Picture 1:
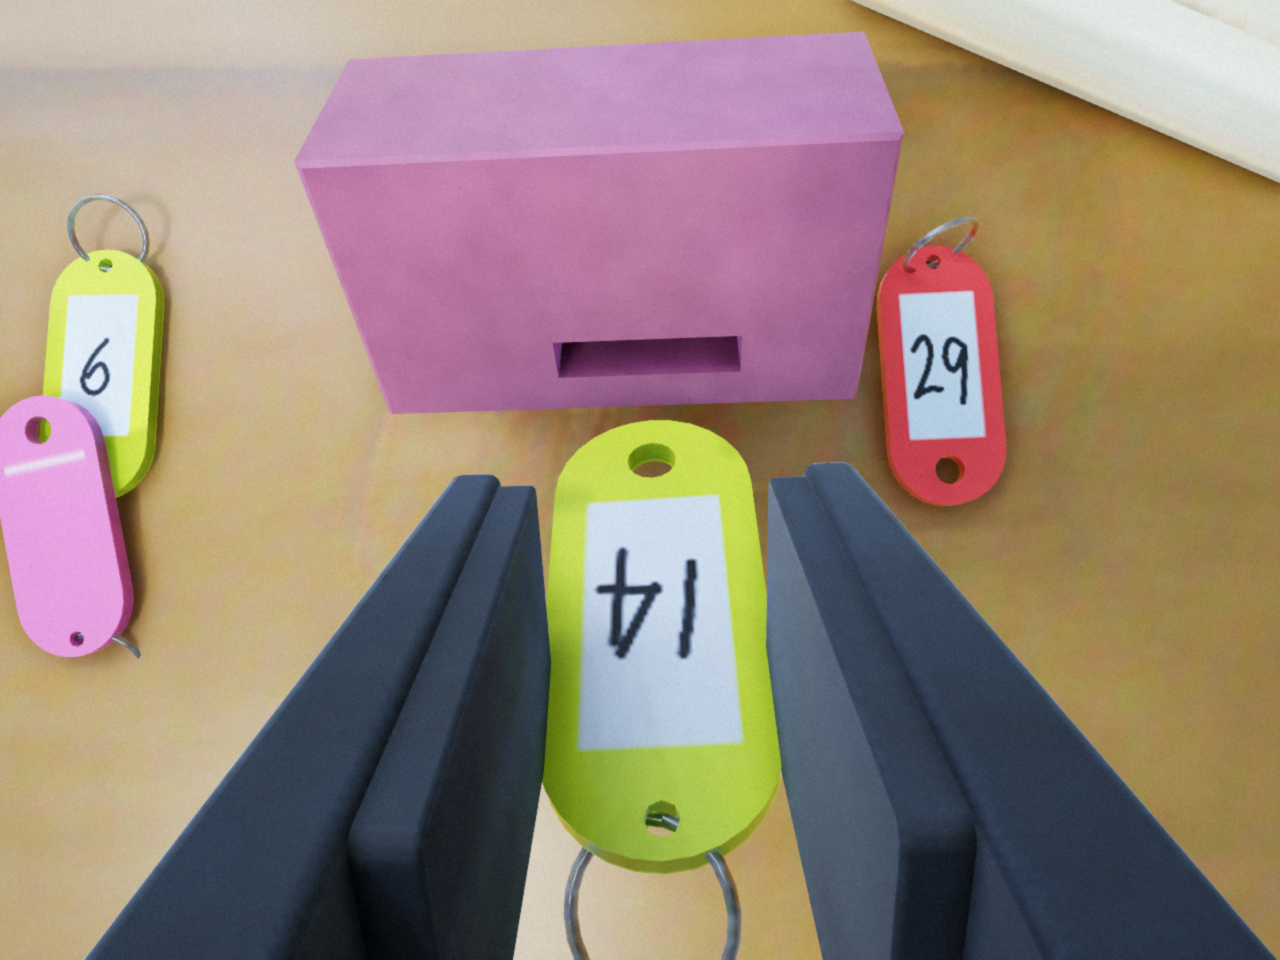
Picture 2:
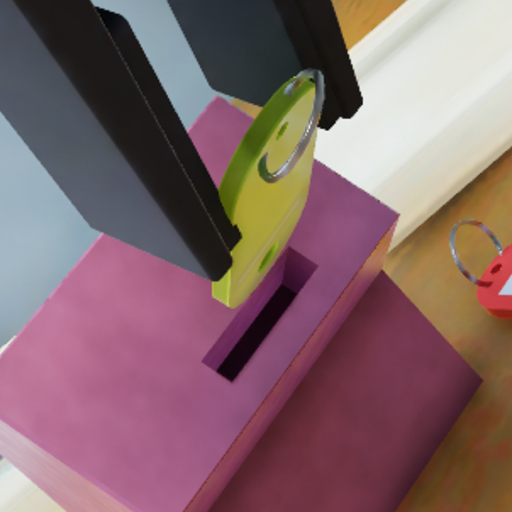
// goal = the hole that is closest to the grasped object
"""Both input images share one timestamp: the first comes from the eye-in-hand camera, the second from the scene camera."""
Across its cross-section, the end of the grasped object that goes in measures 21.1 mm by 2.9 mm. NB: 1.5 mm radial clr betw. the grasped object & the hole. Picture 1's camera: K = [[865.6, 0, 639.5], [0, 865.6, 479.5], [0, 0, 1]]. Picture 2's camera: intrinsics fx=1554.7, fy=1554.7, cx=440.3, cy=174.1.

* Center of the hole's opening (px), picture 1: (647, 357)
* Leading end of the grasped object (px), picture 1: (651, 429)
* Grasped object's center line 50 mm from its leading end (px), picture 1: (664, 874)
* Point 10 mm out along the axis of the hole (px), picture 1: (647, 411)
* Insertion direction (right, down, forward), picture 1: [0.01, -0.75, 0.66]
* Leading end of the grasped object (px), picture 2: (258, 269)
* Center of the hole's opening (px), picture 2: (261, 312)
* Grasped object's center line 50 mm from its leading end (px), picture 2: (274, 110)
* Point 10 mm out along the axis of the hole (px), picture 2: (264, 291)
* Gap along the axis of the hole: 15 mm
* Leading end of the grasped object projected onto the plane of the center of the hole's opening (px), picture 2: (253, 303)
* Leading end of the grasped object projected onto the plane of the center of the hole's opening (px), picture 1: (651, 345)

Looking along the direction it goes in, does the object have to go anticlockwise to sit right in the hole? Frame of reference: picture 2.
No

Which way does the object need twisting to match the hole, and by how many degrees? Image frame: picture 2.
Clockwise, 2°

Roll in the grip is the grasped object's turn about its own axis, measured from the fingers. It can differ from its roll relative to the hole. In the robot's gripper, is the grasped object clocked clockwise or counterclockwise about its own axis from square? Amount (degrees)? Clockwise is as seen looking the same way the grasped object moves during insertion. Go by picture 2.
Counterclockwise, 3°

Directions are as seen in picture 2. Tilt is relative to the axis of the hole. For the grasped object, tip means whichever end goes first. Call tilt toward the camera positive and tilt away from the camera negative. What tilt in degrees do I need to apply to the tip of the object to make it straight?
-2°

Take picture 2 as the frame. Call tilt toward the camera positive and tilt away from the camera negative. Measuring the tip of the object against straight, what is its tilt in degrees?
+2°

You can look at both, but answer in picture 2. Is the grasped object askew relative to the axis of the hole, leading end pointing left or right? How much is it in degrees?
Right, 1°

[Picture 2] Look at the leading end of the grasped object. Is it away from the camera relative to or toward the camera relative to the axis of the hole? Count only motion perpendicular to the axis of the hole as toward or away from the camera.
Away

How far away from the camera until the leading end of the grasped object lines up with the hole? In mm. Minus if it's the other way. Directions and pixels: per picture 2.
-1

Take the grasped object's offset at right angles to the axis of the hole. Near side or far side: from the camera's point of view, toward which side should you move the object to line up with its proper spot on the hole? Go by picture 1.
Far side
